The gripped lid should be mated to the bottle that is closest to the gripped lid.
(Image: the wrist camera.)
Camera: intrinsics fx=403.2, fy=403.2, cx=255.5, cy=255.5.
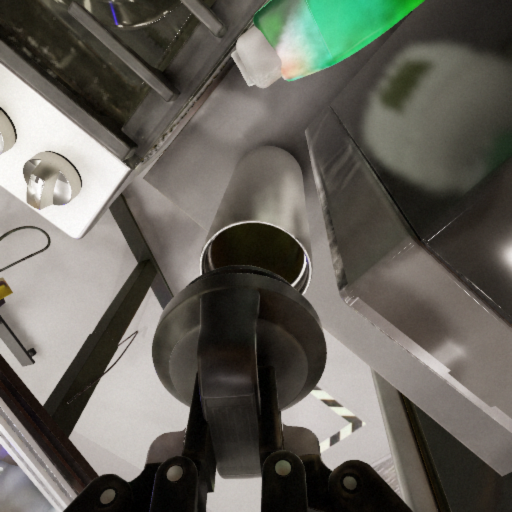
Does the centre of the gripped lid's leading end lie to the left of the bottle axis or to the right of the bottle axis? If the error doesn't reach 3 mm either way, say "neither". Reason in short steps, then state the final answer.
Leading end at (241, 318), bottle at (255, 272)
Gap along the axis ≈ 66.4 mm
Pushed straight in, it lands at (251, 255)
Its miss has a component of 5.8 px to the left
Scale that way ≈ 1.55 px/mm
Offset = 5.8 / 1.55 = 3.7 mm
Answer: Left
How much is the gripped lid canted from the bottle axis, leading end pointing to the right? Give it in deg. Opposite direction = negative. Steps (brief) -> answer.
Leading end at (241, 318)
50 mm back along its center line: (237, 397)
If it were straight, that would be at (228, 396)
The difference has a component of 9.3 px to the right
At about 2.6 px/mm, that's 9.3 / 2.6 = 3.6 mm
Its back end leans asin(3.6 / 50) = 4° that way, so its leading end points to the left
Answer: -4
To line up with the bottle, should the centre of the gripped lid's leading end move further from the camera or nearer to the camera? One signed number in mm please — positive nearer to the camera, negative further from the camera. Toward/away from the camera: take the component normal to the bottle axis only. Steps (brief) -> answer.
Leading end at (241, 318), bottle at (255, 272)
Gap along the axis ≈ 66.4 mm
Pushed straight in, it lands at (251, 255)
Its miss has a component of 16.3 px nearer to the camera
Scale that way ≈ 1.35 px/mm
Offset = 16.3 / 1.35 = 12.1 mm
Answer: -12.1
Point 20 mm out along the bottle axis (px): (252, 288)
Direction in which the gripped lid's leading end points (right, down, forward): [0.00, -0.48, 0.88]
